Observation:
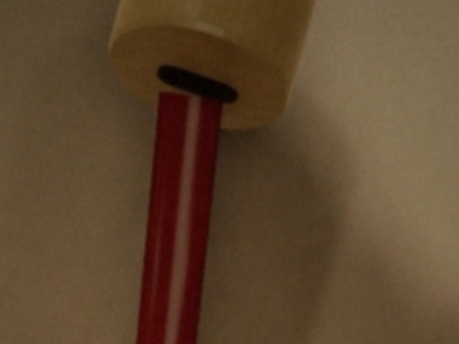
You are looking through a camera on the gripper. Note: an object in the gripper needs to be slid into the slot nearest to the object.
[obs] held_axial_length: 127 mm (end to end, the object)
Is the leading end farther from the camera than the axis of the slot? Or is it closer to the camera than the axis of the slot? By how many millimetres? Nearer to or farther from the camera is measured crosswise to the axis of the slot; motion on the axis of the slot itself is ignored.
closer, 3.6 mm
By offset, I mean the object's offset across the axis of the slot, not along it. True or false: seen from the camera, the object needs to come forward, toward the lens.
False
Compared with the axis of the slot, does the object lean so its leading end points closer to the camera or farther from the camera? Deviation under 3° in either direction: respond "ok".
closer
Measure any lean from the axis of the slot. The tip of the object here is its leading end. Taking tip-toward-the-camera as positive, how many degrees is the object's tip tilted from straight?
8 degrees
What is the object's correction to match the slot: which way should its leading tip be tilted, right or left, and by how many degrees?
Right, 10 degrees
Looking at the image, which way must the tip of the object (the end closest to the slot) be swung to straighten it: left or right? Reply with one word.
right
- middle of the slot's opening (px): x=197, y=85
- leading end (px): x=190, y=98
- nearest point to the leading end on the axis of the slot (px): x=189, y=115
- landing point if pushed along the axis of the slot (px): x=199, y=65
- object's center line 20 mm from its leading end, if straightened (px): x=134, y=308
